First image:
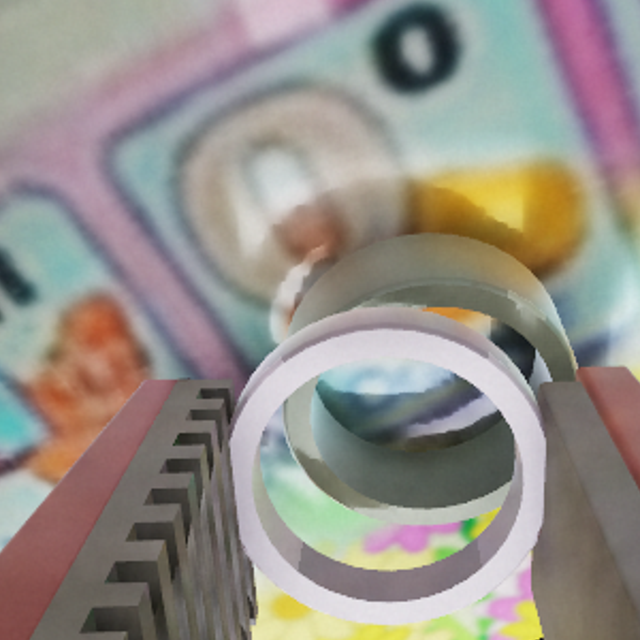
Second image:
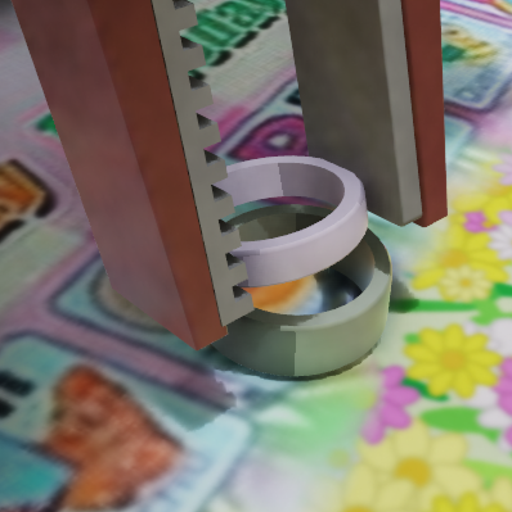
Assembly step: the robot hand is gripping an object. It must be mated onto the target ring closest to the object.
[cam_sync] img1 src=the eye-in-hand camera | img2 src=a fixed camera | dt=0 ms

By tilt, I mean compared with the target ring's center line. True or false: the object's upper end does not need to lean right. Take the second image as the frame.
false
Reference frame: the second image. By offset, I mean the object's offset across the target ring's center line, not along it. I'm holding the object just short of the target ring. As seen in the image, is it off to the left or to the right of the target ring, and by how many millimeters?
To the left, 3.4 mm
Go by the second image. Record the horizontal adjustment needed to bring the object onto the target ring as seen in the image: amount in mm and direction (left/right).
3.4 mm right
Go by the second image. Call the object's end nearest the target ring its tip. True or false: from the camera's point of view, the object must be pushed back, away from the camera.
True
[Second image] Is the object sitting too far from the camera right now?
No
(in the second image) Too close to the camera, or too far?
Too close.
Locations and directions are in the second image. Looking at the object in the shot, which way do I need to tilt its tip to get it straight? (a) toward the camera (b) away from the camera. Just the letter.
b
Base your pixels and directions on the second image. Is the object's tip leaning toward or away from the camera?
It's leaning toward the camera.
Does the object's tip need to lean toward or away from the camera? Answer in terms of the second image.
It needs to lean away from the camera.
